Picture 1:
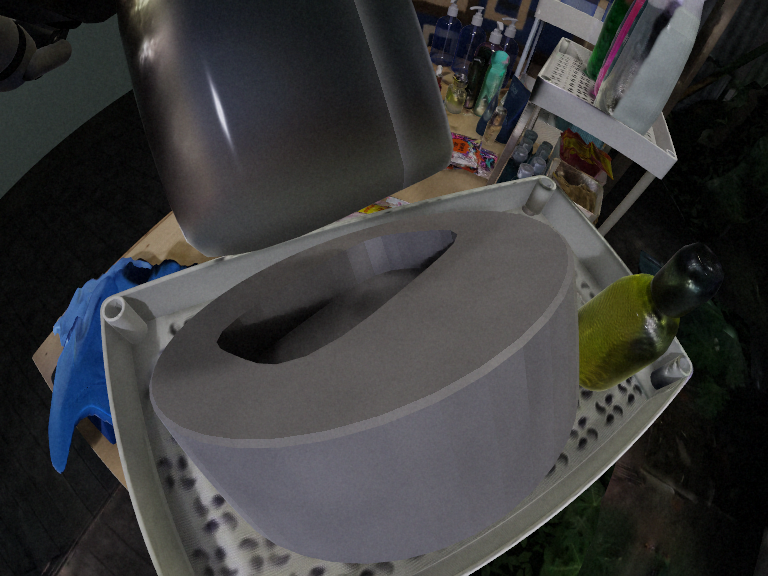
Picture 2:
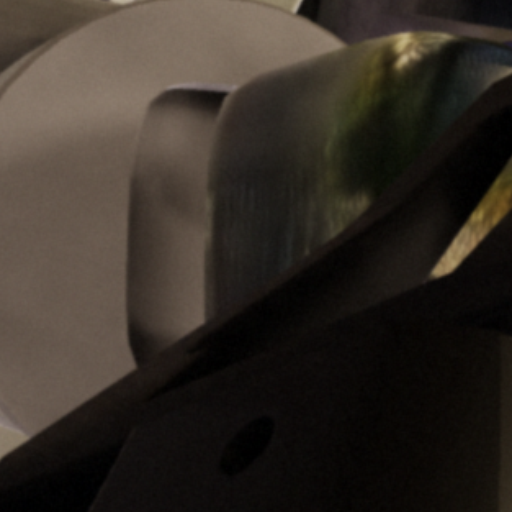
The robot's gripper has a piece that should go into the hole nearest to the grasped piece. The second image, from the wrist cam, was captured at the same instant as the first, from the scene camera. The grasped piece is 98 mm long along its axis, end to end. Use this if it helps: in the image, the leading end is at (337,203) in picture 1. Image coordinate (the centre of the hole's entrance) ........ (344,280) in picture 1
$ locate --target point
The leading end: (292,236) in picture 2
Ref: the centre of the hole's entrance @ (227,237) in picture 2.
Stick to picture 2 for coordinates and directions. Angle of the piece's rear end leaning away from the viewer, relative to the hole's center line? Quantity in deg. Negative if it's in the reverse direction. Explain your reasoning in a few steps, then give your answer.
Leading end at (292,236)
50 mm back along its center line: (427,239)
If it were straight, that would be at (423,240)
The difference has a component of 3.0 px away from the viewer
At about 5.37 px/mm, that's 3.0 / 5.37 = 0.6 mm
Its rear end leans asin(0.6 / 50) = 1° that way, so its leading end points toward the viewer
Final answer: 1
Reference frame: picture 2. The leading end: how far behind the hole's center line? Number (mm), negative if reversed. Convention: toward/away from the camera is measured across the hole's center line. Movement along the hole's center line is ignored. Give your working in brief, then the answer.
Picture 2: leading end at (292,236), hole at (227,237)
Picture 1: leading end at (337,203), hole at (344,280)
Let g be the gap along the axis, d the offset away from picture 2's camera, and s the offset downward in picture 2
s ≈ -0.6 mm
In picture 2 it looks 12.2 mm out along the axis: 0.35 g + 0.94 d = 12.2
In picture 1 it looks 15.8 mm out along the axis: 0.95 g - 0.25 d - 0.19 s = 15.8
Solving: g = 18.1 mm, d = 6.2 mm
Final answer: 6.2
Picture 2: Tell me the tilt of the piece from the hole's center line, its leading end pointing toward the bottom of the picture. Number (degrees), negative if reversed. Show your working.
Leading end at (292,236)
50 mm back along its center line: (427,239)
If it were straight, that would be at (423,240)
The difference has a component of 1.6 px toward the top of the picture
At about 6.3 px/mm, that's 1.6 / 6.3 = 0.3 mm
Its rear end leans asin(0.3 / 50) = 0° that way
Final answer: 0
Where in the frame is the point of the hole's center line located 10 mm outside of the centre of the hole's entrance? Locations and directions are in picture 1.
(330,241)
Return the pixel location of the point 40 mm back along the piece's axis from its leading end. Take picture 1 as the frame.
(283,31)
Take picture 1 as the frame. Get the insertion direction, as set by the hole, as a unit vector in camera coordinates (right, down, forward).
[0.29, 0.88, 0.37]
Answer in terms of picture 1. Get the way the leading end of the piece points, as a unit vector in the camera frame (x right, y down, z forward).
[0.28, 0.89, 0.37]
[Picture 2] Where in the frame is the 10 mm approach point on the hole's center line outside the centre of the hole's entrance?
(246,237)
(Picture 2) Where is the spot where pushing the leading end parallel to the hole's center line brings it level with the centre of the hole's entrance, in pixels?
(256,235)
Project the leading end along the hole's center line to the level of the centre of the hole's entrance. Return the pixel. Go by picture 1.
(363,279)
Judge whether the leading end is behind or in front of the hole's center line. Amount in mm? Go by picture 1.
In front, 4.5 mm
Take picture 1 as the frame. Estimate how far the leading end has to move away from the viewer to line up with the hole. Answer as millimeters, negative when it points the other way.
4.5
